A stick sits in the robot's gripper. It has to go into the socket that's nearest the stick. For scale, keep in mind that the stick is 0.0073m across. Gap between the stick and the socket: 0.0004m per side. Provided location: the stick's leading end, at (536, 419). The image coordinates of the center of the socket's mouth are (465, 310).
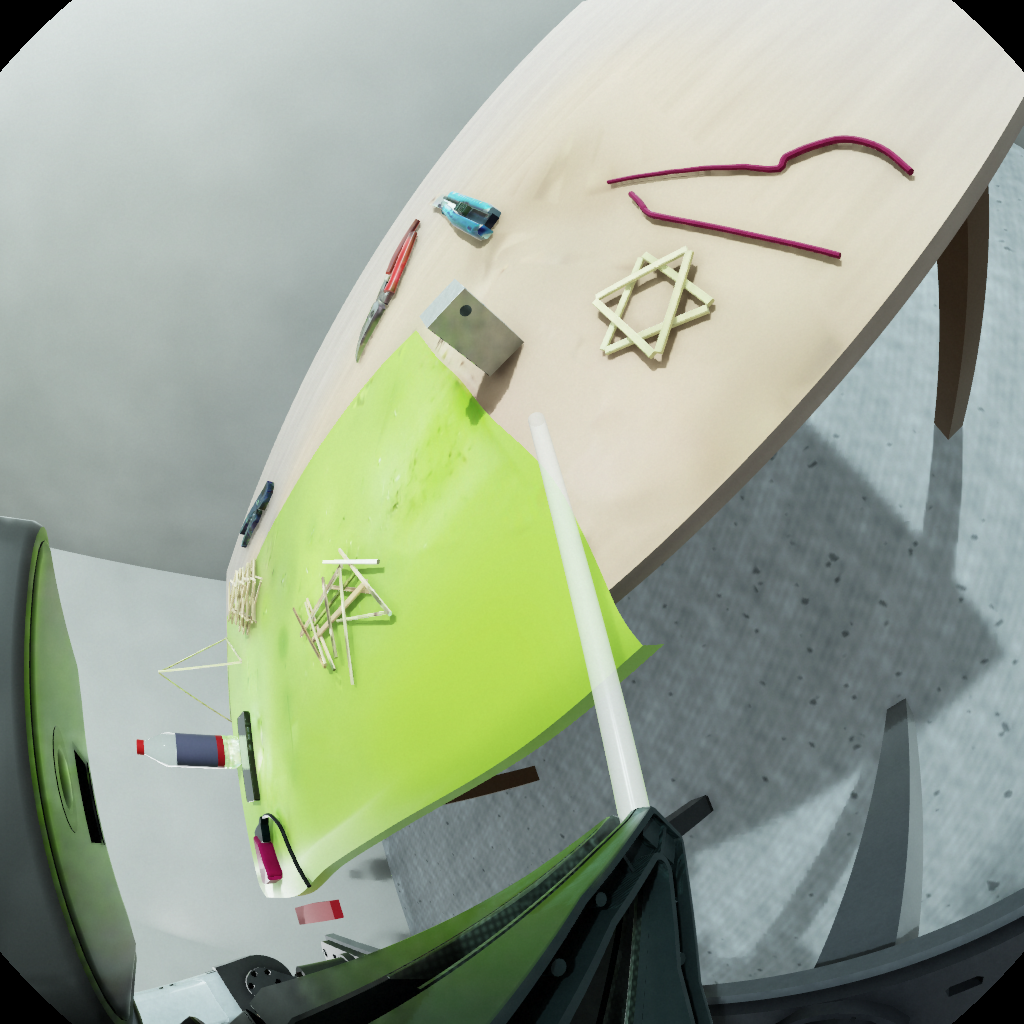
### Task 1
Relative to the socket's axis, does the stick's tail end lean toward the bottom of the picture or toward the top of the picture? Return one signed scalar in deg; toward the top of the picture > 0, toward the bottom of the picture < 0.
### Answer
4

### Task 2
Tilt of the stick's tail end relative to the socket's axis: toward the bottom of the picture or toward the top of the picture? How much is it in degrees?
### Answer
Up, 4 degrees

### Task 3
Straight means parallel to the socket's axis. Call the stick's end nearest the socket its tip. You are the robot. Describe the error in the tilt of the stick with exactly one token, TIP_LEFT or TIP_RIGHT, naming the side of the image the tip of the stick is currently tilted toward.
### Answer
TIP_RIGHT

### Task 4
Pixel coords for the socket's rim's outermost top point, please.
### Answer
(465, 304)

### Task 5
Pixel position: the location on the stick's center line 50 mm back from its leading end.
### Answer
(558, 498)

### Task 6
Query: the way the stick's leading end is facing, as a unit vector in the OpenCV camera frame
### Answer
[-0.11, -0.69, 0.71]

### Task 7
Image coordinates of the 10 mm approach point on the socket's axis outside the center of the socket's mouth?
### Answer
(470, 316)

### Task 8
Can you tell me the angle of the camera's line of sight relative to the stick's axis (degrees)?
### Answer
34 degrees

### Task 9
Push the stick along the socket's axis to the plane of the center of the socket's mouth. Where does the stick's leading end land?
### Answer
(452, 313)

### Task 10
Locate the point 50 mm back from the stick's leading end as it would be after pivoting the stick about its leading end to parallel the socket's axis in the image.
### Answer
(595, 497)
